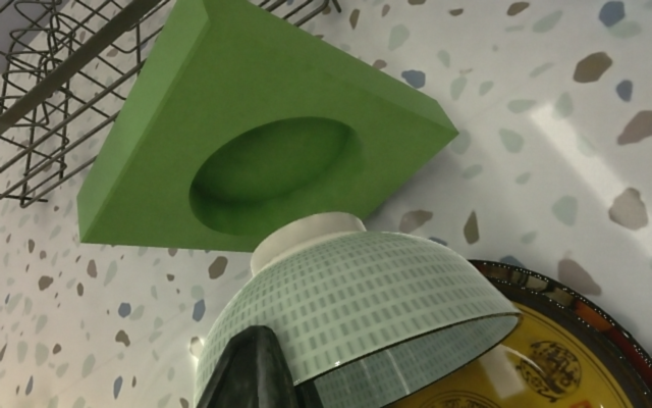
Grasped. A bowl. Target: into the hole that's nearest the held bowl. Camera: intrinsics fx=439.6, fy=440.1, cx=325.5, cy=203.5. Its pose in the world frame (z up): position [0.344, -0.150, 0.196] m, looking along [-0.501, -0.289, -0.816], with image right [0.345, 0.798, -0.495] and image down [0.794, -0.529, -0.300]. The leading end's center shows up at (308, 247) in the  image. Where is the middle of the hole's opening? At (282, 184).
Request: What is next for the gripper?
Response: Shift the bowl 3.4 mm away from the camera. Then push it straight in.

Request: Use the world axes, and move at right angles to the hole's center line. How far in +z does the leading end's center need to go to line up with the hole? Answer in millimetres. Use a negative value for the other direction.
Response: -2.9

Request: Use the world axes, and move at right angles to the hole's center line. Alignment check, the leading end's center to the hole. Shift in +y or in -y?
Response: -y

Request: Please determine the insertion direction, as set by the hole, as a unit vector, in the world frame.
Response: [-1.00, 0.00, 0.00]

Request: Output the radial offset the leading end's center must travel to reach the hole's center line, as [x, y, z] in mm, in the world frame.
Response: [0.0, -1.8, -2.9]

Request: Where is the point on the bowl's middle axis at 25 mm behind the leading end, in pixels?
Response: (330, 303)

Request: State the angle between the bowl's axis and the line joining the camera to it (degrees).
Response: 63

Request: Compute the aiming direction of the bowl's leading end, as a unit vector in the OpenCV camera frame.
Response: [-0.35, -0.78, 0.51]

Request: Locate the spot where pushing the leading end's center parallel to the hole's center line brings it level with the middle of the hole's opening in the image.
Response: (282, 180)
